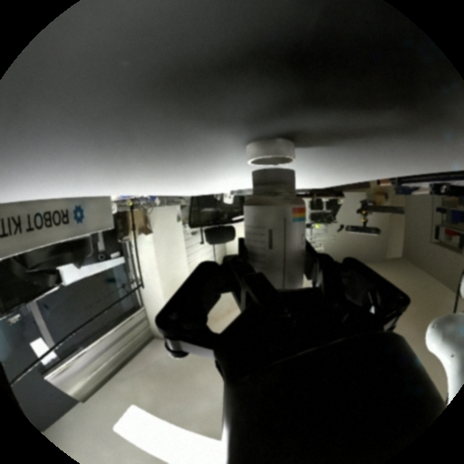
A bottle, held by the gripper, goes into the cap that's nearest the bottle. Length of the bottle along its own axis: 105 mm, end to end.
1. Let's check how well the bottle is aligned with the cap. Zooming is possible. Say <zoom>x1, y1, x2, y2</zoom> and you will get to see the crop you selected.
<zoom>180, 150, 370, 340</zoom>
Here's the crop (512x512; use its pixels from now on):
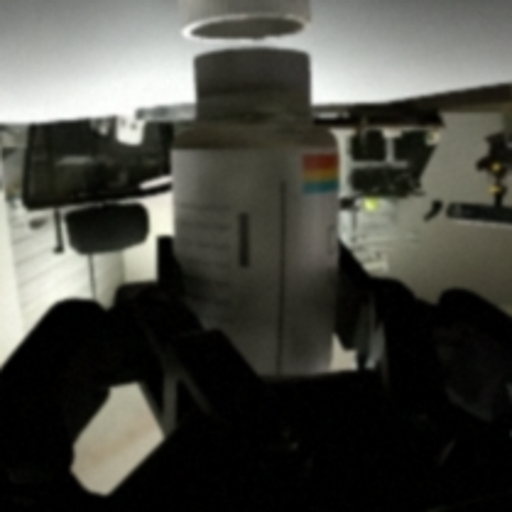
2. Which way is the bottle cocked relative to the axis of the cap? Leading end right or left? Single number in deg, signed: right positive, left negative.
2
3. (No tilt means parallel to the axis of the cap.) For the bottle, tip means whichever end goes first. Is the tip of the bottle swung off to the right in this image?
Yes.
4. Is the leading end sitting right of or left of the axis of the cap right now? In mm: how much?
0.8 mm right
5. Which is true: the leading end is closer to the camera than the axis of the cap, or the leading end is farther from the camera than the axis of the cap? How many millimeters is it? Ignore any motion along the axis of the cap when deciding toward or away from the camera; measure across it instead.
Hard to tell from this view: probably between 7.0 mm closer and 10.0 mm farther. A closer look or another angle would help.
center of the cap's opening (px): [246, 29]
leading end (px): [251, 58]
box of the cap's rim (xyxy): [189, 17, 304, 40]
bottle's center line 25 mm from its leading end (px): [254, 141]
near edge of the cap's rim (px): [245, 17]
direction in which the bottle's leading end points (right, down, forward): [-0.04, -0.99, -0.14]
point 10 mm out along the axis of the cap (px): [249, 61]
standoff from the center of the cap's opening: 9.3 mm
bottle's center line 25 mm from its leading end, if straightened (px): [257, 141]
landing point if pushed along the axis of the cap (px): [249, 27]
